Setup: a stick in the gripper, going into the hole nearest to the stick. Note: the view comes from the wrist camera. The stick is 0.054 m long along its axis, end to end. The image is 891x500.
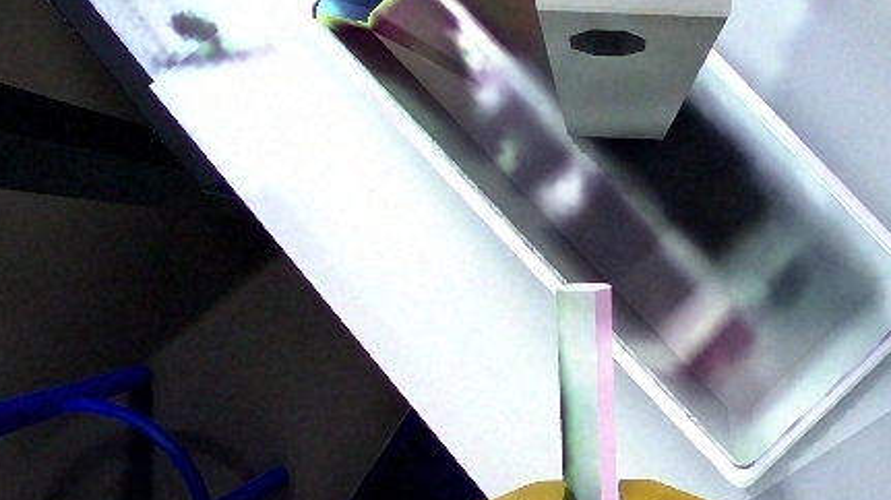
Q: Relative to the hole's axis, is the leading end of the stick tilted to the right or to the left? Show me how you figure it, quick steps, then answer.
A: Leading end at [583, 287]
20 mm back along its center line: [588, 429]
If it were straight, that would be at [577, 434]
The difference has a component of 10.8 px to the right
At about 7.28 px/mm, that's 10.8 / 7.28 = 1.5 mm
Its back end leans asin(1.5 / 20) = 4° that way, so its leading end points to the left
So: left

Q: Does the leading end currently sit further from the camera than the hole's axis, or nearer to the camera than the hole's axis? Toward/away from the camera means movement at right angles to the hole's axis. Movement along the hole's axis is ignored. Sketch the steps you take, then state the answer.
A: Leading end at [583, 287], hole at [607, 43]
Gap along the axis ≈ 32.9 mm
Pushed straight in, it lands at [593, 48]
Its miss has a component of 5.7 px further from the camera
Scale that way ≈ 2.46 px/mm
Offset = 5.7 / 2.46 = 2.3 mm
So: further

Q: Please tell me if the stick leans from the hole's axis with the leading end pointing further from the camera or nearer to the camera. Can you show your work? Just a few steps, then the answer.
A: If it were straight, the stick would be seen about 92° from end-on
It's seen about 98° from end-on
Its back end leans 98 - 92 = 6° further from the camera, so its leading end points nearer to the camera
So: nearer

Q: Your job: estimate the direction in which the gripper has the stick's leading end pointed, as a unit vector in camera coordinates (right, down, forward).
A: [-0.03, -1.00, -0.08]

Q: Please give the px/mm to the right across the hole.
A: 7.4

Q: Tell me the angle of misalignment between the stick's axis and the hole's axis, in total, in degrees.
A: 7°
